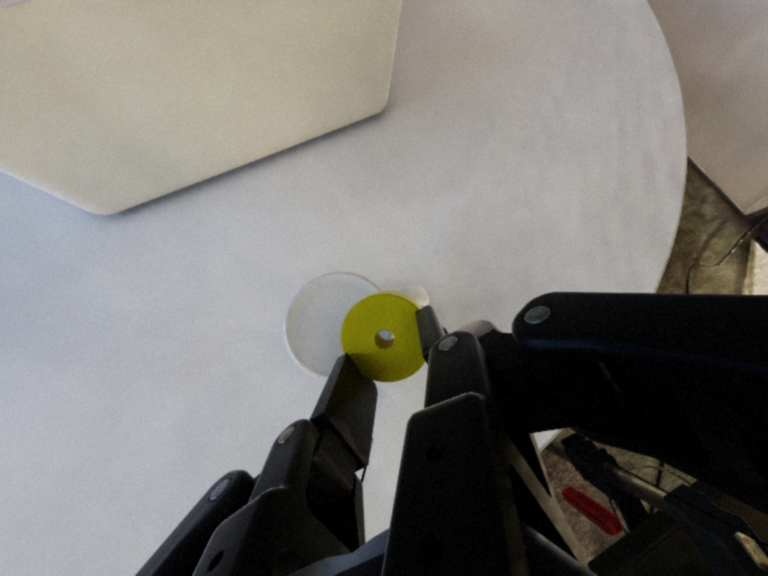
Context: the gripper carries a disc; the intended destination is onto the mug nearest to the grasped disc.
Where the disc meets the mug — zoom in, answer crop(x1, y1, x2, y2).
crop(210, 220, 530, 540)
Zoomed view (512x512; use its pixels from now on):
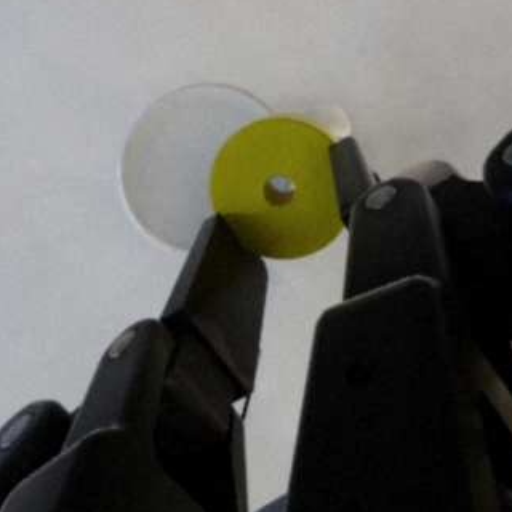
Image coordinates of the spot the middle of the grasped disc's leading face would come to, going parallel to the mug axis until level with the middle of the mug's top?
[278, 191]
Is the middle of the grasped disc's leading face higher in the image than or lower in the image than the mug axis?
Lower
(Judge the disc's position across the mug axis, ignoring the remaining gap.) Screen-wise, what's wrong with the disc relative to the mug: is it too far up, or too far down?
It's too far down on the screen.
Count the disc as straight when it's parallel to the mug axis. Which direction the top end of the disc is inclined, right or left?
It is inclined to the left.
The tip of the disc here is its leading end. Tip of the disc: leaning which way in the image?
Right
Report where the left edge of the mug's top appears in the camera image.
[133, 164]
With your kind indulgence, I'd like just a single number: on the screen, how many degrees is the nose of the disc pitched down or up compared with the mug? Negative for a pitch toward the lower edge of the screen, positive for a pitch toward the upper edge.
+24°
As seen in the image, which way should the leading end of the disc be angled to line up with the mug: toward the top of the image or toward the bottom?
bottom
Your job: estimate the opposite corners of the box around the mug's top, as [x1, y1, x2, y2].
[133, 96, 278, 240]
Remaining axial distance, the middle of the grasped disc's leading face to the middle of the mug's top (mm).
Can't tell exactly when looking along the axis: roughly 28 to 45 mm. A side view would help.
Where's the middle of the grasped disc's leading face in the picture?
[284, 178]
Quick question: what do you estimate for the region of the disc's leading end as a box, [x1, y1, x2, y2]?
[219, 112, 351, 241]
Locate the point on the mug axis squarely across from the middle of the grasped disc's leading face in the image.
[189, 143]
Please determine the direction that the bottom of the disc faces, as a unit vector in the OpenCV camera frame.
[0.12, -0.13, 0.98]
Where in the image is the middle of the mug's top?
[206, 165]
